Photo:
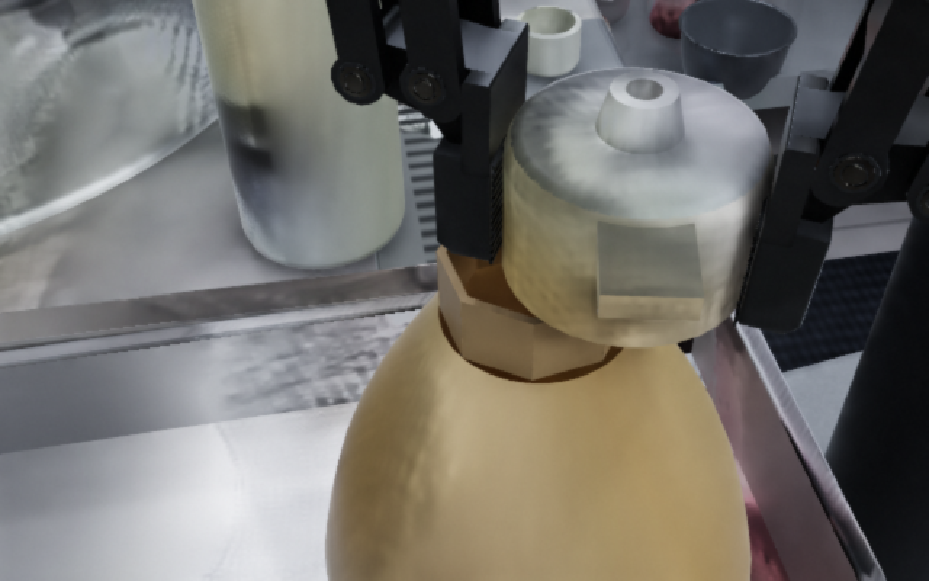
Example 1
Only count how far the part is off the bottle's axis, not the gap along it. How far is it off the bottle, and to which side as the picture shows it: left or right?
13.7 mm to the right
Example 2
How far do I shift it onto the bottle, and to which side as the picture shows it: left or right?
13.7 mm to the left
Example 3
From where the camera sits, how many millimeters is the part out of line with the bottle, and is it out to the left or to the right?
13.7 mm, to the right
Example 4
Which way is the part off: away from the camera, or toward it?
toward
